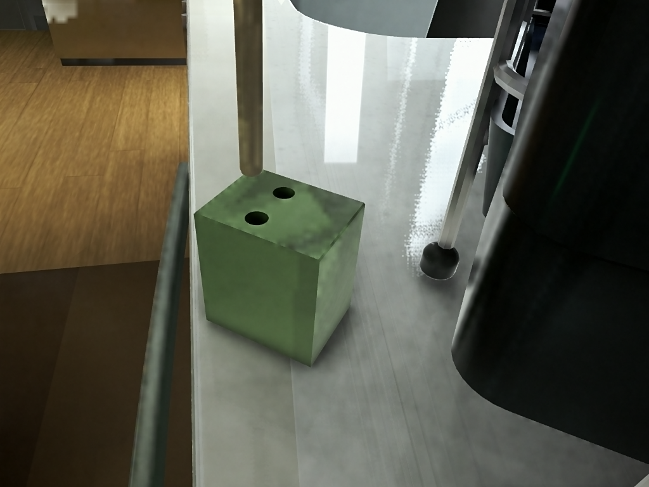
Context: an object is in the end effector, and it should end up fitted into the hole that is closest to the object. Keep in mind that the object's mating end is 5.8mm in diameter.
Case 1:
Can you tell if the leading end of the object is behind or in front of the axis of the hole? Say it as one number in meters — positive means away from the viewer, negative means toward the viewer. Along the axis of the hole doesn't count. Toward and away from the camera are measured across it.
-0.0038
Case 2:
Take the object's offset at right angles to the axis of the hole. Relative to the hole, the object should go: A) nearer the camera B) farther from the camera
B
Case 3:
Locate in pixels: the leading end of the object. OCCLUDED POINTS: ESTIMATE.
(251,173)
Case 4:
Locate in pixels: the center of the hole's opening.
(256,218)
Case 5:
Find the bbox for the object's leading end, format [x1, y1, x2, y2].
[240, 167, 262, 179]
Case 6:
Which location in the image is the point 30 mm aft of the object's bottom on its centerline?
(249,51)
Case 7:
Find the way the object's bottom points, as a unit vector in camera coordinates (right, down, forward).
[-0.08, 0.77, 0.63]
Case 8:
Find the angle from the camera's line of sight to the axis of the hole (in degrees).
54°
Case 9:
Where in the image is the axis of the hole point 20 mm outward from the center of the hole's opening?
(255,154)
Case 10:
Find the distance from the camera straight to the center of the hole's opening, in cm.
13.8 cm
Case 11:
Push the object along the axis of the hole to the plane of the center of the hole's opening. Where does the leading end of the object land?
(253,226)
